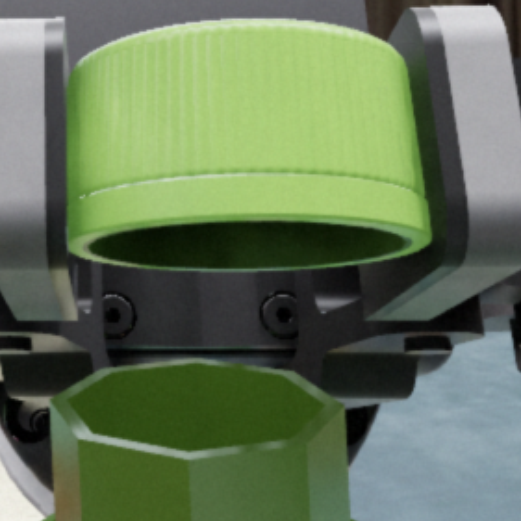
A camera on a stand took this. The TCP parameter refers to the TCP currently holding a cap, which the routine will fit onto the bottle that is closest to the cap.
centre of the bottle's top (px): (192, 402)
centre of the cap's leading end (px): (243, 248)
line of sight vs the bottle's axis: 71°
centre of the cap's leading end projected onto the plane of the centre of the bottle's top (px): (251, 404)
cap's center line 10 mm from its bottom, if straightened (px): (236, 130)
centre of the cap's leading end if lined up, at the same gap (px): (184, 247)
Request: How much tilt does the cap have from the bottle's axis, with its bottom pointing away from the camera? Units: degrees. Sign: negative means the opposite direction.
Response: -21
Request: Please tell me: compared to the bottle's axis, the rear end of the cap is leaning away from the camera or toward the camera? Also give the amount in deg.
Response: away, 21°
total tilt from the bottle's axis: 21°
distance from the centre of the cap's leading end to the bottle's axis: 5 mm
